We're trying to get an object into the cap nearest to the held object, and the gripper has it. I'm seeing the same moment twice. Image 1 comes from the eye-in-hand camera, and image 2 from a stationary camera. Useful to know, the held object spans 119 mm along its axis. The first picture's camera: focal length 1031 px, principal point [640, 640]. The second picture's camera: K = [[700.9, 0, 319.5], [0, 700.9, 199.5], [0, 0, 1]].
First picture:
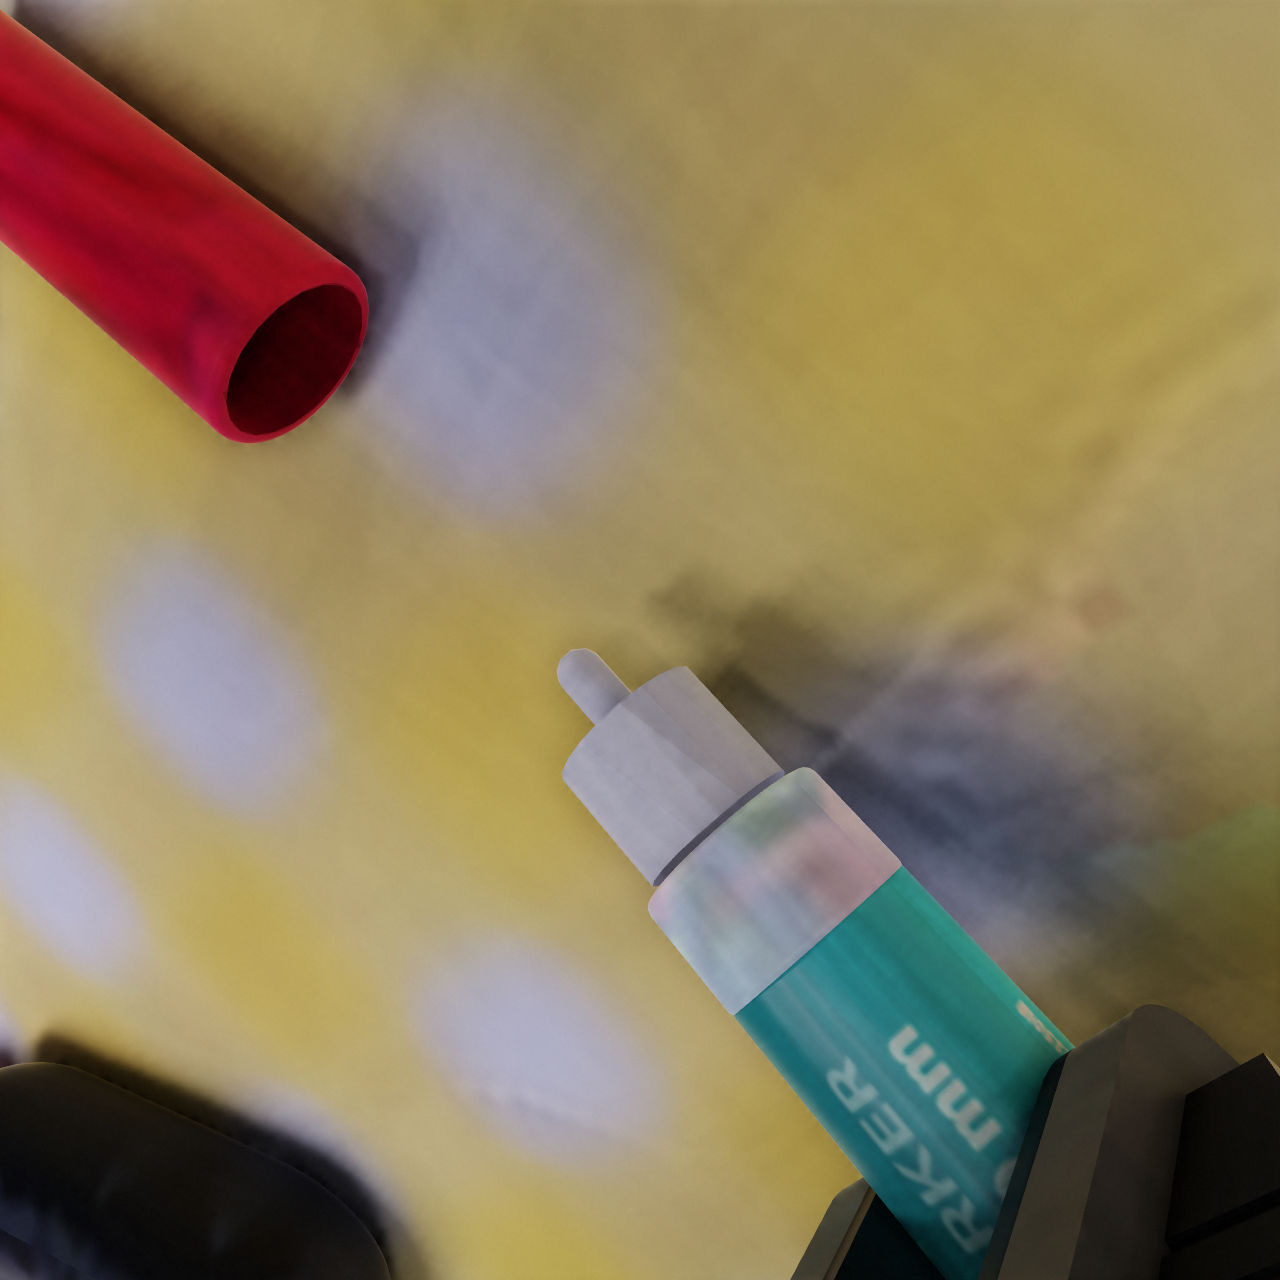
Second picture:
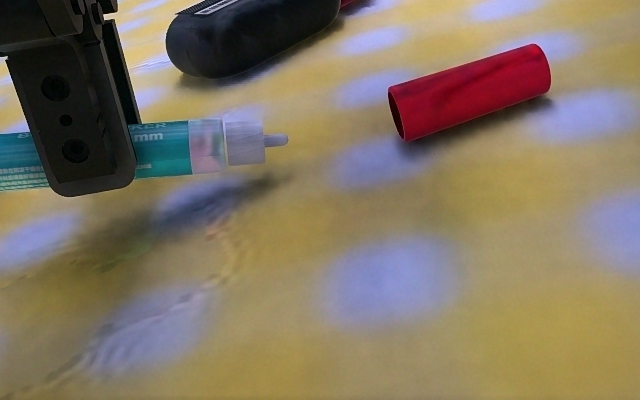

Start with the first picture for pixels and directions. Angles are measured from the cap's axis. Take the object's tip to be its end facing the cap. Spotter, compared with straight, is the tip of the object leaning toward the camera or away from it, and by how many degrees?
Away from the camera, 11°
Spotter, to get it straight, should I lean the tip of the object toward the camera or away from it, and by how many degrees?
Toward the camera, 11°
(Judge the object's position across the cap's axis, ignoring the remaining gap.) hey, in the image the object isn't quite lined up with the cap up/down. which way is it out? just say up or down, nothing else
down
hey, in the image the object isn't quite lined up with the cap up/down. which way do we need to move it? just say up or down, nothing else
up
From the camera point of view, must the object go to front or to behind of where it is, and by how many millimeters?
To front, 2 mm
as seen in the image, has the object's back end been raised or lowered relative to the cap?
it's been lowered.
